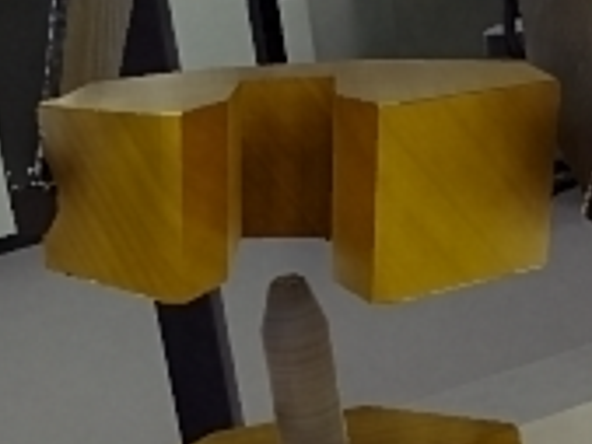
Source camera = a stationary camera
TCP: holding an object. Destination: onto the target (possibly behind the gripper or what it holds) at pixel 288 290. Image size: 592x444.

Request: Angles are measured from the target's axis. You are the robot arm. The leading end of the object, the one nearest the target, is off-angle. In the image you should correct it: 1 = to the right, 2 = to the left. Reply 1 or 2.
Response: 1
